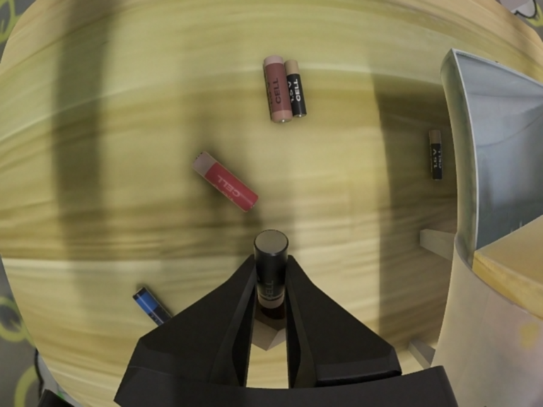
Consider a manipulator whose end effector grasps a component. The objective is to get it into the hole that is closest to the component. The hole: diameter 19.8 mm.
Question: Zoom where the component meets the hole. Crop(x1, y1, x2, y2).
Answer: crop(220, 240, 330, 350)
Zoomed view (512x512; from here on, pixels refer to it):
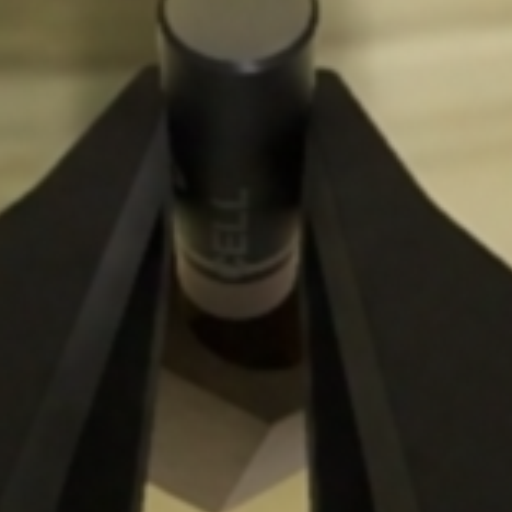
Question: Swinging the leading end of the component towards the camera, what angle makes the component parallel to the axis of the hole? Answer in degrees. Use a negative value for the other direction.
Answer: 8
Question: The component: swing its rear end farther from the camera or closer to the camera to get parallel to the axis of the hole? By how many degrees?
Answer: Farther, 8°
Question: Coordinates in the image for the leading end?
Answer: [237, 272]
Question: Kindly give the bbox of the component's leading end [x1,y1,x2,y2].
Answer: [180, 224, 293, 323]
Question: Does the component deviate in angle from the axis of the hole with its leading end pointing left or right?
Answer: Right
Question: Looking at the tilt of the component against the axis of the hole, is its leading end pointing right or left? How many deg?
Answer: Right, 10°
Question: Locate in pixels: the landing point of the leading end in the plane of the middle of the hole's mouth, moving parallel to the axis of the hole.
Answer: [235, 275]
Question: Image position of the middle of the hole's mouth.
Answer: [259, 299]
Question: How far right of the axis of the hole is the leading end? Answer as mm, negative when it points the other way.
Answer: -3.8
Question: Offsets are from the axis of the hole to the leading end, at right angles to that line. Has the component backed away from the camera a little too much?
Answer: Yes
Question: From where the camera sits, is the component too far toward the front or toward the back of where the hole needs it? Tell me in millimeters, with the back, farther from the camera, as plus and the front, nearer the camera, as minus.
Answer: +1.9 mm
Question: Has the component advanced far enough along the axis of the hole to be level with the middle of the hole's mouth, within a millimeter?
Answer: Yes
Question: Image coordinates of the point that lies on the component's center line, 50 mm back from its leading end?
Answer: [238, 7]
